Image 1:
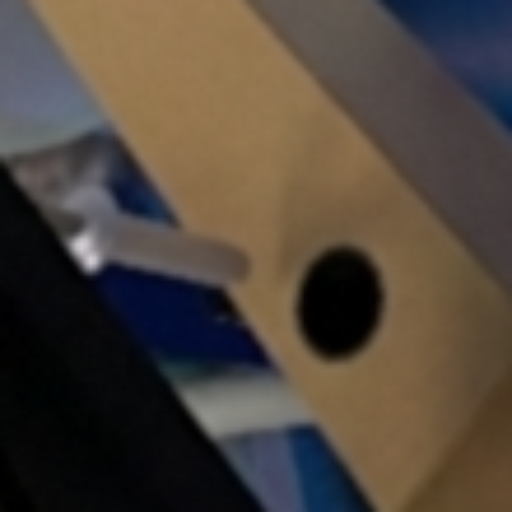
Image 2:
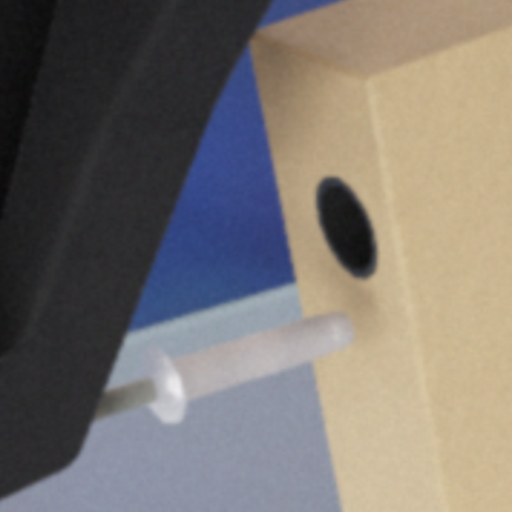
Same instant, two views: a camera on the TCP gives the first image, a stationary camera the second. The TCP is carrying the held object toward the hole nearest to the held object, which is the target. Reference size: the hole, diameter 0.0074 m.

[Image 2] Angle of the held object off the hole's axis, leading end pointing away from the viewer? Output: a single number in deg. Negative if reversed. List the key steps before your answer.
If it were straight, the held object would be seen about 64° from end-on
It's seen about 60° from end-on
Its back end leans 64 - 60 = 4° toward the viewer, so its leading end points away from the viewer
Final answer: 4

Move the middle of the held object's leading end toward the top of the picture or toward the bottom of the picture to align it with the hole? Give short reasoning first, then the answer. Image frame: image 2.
Leading end at (350, 326), hole at (346, 228)
Gap along the axis ≈ 3.2 mm
Pushed straight in, it lands at (383, 312)
Its miss has a component of 92.0 px toward the bottom of the picture
Scale that way ≈ 12.48 px/mm
Offset = 92.0 / 12.48 = 7.4 mm
Final answer: Up

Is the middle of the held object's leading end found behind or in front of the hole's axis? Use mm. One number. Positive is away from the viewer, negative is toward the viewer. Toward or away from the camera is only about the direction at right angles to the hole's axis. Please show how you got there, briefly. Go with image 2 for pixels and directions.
Image 2: leading end at (350, 326), hole at (346, 228)
Image 1: leading end at (242, 268), hole at (338, 302)
Let g be the gap along the axis, d the offset away from image 2's camera, and s the offset downward in image 2
s ≈ 7.4 mm
In image 2 it looks 2.7 mm out along the axis: 0.89 g + 0.45 d - 0.01 s = 2.7
In image 1 it looks 0.1 mm across the axis (down is positive): -1.0 d - 0.01 s = 0.1
Solving: g = 3.2 mm, d = -0.2 mm
Final answer: -0.2
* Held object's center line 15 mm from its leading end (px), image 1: (110, 234)
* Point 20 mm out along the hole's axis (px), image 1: (152, 232)
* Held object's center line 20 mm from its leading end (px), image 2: (133, 394)
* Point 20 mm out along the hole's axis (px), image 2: (130, 313)
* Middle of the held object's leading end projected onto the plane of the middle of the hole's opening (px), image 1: (269, 278)

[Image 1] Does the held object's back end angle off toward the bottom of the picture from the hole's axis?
Yes

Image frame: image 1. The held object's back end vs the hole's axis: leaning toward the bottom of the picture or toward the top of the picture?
Down
